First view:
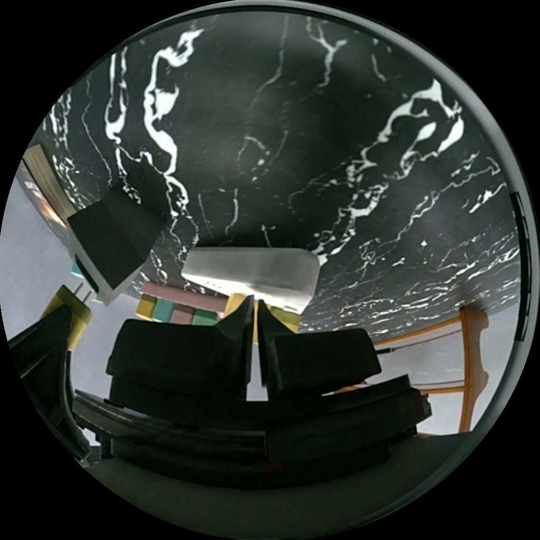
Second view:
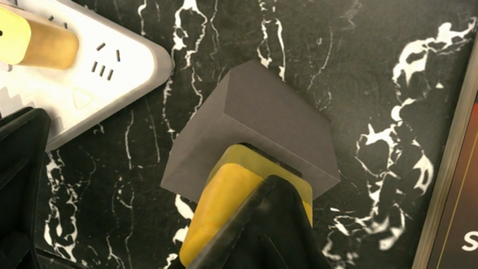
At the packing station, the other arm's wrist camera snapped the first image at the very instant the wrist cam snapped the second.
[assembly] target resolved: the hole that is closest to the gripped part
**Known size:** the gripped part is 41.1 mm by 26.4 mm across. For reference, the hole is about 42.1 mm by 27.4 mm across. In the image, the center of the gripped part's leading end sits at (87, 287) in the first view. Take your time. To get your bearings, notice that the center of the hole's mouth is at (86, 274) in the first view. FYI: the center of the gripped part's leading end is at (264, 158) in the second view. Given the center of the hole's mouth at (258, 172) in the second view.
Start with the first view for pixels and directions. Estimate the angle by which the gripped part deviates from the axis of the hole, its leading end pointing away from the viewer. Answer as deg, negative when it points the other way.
1
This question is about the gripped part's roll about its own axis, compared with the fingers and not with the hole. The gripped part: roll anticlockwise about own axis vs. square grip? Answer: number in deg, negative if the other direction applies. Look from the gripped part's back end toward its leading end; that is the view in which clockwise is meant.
8
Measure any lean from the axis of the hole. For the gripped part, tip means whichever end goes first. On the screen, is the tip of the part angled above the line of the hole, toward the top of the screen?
Yes
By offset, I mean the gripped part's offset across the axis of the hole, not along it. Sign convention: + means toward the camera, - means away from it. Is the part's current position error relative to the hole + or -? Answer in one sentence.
The error is -.
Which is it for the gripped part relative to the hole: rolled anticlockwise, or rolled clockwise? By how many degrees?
6° anticlockwise
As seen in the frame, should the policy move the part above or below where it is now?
Above
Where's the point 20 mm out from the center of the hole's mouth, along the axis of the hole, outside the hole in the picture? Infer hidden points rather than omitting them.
(71, 287)
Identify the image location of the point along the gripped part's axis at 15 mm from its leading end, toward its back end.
(78, 298)
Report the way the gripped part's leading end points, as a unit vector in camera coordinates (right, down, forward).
[0.19, -0.69, 0.69]
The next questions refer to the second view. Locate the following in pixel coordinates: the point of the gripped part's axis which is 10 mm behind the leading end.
(262, 171)
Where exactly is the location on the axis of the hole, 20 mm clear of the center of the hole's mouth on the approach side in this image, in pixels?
(258, 204)
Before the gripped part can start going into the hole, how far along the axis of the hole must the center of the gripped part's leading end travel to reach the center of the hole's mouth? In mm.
4.3 mm
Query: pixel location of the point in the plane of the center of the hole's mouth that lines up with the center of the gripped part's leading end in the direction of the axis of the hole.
(264, 151)
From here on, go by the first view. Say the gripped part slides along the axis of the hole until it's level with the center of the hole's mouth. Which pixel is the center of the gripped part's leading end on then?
(90, 284)
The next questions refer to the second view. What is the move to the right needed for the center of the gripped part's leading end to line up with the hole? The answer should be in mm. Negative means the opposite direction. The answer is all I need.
-2.7
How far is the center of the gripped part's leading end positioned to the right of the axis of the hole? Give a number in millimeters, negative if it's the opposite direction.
2.7
